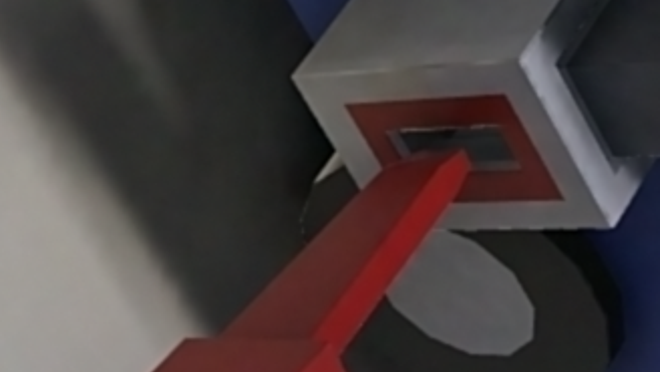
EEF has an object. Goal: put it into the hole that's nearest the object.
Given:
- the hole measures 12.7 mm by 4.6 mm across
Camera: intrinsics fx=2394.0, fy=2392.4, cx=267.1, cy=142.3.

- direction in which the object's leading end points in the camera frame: [0.56, -0.54, 0.63]
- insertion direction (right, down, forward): [0.51, -0.65, 0.57]
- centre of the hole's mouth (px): [452, 151]

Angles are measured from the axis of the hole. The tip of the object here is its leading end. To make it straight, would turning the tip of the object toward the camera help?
Yes

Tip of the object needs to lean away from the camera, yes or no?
No
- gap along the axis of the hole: 1.3 mm
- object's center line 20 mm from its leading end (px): [337, 269]
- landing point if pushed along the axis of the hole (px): [450, 148]
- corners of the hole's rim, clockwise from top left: [391, 134], [495, 129], [516, 167], [412, 171]

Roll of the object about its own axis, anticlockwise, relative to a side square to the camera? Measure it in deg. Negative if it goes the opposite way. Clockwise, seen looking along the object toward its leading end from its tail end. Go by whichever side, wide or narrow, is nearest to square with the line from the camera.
-32.6
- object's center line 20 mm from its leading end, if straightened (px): [348, 291]
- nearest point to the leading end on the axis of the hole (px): [446, 159]

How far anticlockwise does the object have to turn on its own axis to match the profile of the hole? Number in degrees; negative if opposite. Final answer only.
-0.1
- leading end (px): [444, 156]
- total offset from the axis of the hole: 0.4 mm
